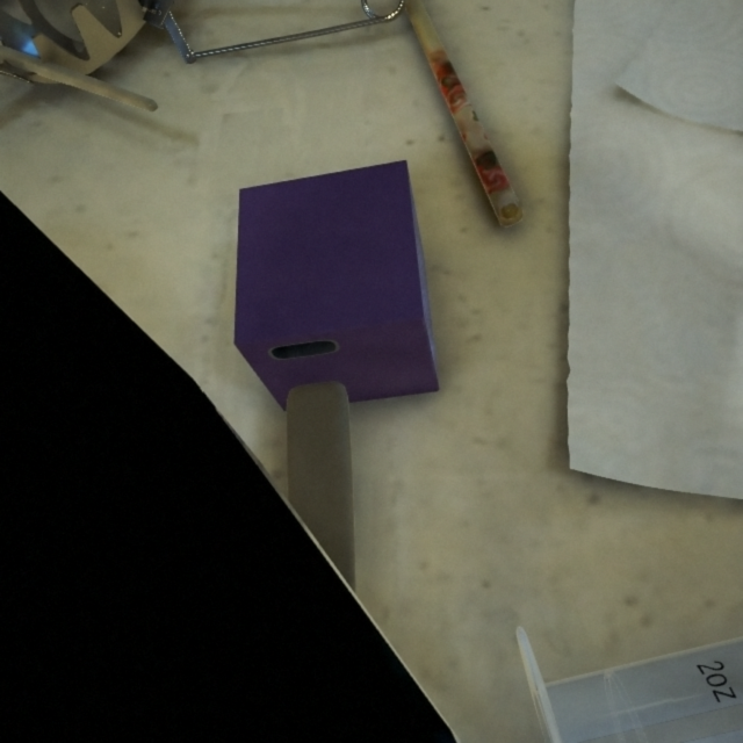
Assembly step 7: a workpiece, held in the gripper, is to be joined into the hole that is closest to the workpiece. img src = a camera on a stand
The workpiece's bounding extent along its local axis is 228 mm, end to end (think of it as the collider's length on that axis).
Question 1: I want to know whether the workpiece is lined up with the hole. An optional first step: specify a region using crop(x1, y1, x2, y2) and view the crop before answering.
crop(110, 280, 440, 610)
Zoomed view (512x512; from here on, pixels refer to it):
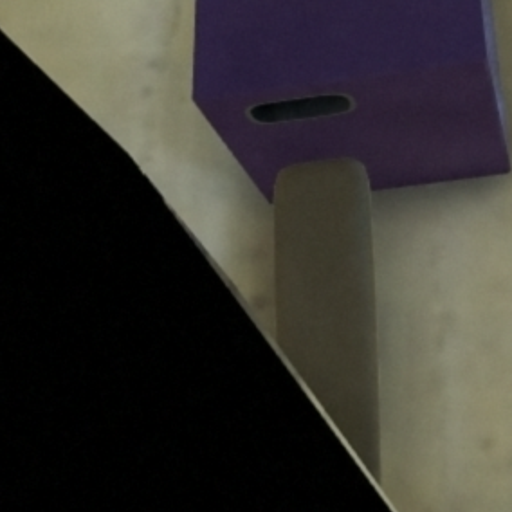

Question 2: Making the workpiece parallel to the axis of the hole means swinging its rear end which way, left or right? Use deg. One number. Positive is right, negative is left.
0

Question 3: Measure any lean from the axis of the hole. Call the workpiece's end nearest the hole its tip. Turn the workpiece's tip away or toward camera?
away

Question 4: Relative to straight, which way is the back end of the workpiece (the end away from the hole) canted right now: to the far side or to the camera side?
Far side

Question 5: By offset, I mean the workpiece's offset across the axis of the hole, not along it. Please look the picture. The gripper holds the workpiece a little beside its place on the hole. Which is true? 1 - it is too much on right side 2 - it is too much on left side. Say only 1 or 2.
1

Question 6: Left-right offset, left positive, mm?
-3.0 mm

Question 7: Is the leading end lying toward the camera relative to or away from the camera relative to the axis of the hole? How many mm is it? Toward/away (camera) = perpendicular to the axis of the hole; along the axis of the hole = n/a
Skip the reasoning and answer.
Toward, 1.1 mm

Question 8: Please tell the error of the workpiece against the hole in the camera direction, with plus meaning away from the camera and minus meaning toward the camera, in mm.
-1.1 mm
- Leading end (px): [321, 162]
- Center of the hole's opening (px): [300, 108]
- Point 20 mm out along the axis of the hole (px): [302, 226]
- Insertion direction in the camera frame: [-0.06, -0.89, 0.45]
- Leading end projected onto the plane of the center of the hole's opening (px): [319, 105]
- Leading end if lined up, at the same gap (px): [301, 166]
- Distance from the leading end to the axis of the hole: 3.2 mm
